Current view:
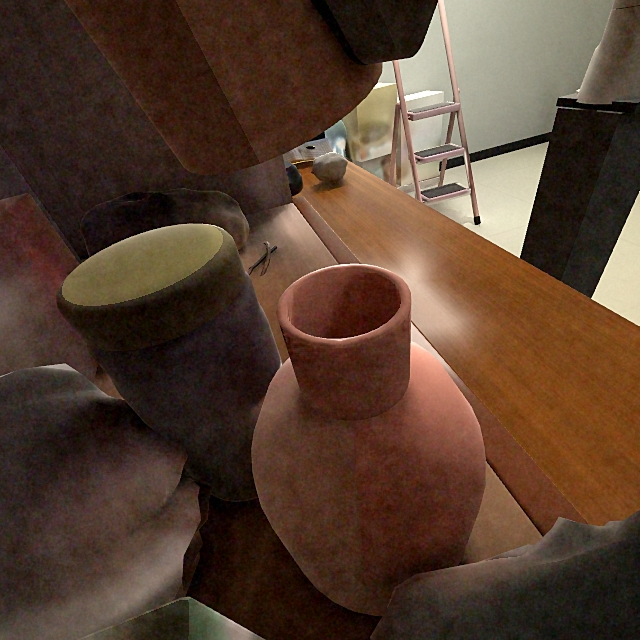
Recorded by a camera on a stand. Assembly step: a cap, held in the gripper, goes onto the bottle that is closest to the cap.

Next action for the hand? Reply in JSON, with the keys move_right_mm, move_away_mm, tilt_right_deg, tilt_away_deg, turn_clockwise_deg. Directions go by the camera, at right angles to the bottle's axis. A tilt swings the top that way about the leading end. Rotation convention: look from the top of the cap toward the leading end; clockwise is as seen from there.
{"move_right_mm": 6.0, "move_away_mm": -1.7, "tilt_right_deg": 12, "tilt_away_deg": 12, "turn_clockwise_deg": 0}
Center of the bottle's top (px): (342, 298)
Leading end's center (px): (274, 107)
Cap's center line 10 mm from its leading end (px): (240, 27)
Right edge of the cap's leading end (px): (379, 57)
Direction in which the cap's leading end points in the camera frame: [0.34, 0.57, 0.75]
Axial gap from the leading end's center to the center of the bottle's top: 37 mm
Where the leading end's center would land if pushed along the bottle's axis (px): (314, 299)
